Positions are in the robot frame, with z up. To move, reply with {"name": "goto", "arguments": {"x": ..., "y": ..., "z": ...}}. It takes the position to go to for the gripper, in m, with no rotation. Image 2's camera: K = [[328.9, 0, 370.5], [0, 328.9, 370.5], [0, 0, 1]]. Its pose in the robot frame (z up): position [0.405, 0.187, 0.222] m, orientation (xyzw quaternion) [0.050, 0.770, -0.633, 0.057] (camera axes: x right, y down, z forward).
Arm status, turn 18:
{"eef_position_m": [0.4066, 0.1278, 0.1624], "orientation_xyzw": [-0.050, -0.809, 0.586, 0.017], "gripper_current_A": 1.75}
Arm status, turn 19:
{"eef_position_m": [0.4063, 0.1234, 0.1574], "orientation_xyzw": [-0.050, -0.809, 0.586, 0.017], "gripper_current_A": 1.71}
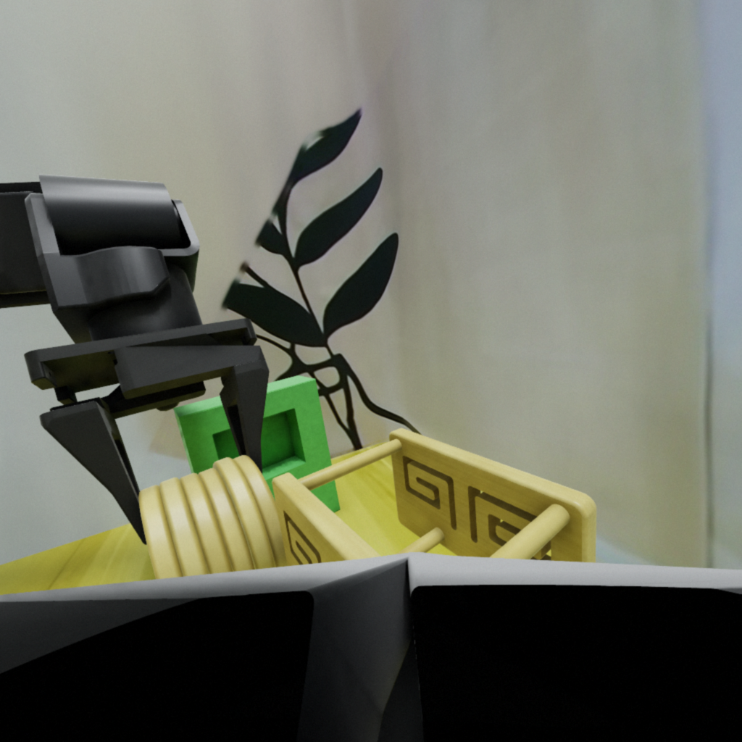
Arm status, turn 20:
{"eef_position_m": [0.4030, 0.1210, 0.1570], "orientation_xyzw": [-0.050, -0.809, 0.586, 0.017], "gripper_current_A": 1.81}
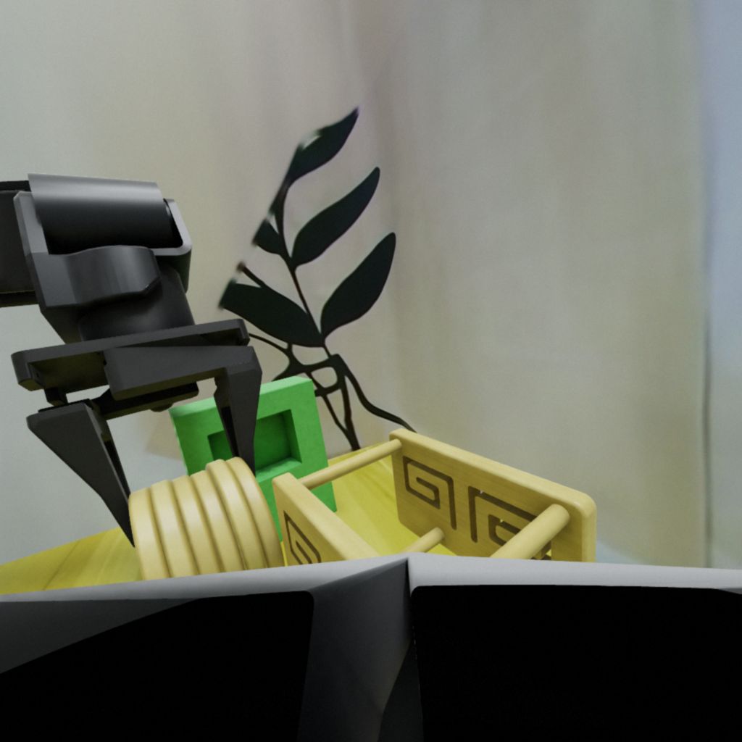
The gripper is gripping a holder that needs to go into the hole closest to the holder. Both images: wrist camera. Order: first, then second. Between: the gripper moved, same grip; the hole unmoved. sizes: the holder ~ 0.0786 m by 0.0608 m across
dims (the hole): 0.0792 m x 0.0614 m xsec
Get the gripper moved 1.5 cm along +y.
{"name": "goto", "arguments": {"x": 0.4030, "y": 0.1360, "z": 0.1570}}
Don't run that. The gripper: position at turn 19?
[0.4063, 0.1234, 0.1574]
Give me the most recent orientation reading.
[-0.050, -0.809, 0.586, 0.017]
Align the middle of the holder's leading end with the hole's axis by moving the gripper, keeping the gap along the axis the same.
{"name": "goto", "arguments": {"x": 0.4049, "y": 0.1224, "z": 0.1386}}
